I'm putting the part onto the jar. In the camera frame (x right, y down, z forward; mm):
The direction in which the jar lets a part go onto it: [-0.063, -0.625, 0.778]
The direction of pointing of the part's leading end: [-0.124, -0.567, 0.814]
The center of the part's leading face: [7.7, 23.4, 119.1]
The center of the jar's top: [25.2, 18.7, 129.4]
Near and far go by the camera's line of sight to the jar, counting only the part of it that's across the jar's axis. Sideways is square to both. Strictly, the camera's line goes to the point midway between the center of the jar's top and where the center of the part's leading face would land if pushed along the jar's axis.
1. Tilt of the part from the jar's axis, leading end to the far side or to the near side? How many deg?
Far side, 3°
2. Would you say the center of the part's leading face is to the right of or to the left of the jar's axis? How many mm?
Left, 17.1 mm
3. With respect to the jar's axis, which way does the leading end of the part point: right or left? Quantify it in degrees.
Left, 4°
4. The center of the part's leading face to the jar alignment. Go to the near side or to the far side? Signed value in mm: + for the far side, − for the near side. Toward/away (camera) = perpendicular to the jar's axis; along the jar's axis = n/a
6.7
